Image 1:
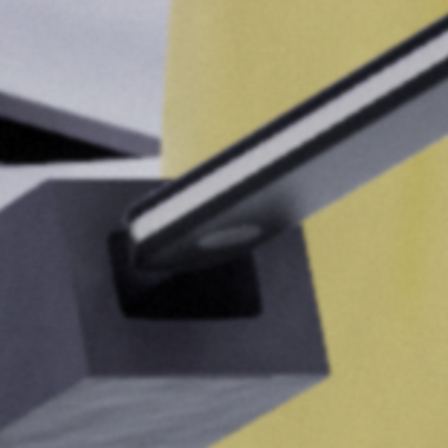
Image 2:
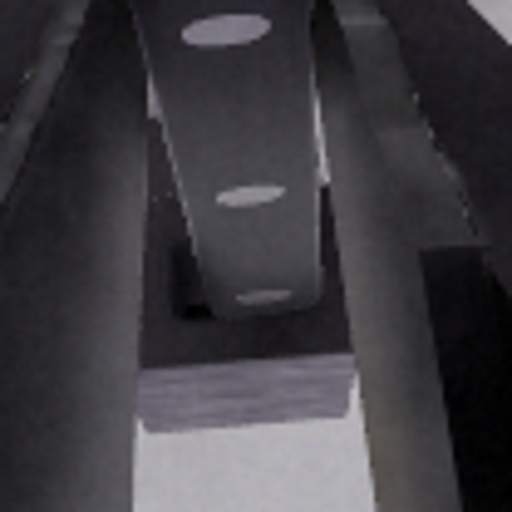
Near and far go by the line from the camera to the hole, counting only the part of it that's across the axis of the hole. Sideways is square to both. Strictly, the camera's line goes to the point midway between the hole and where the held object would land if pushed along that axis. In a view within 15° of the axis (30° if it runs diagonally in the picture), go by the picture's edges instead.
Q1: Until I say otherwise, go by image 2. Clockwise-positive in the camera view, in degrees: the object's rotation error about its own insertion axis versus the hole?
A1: -2°
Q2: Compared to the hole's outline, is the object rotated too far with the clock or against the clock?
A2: against
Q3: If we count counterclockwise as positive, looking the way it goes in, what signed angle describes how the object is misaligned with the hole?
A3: 2°
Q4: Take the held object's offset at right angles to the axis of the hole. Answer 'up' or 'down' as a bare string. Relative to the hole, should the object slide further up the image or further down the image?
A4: up
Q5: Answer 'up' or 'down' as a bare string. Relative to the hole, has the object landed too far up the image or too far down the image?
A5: down
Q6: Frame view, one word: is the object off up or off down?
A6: down
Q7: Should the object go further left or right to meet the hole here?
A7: left
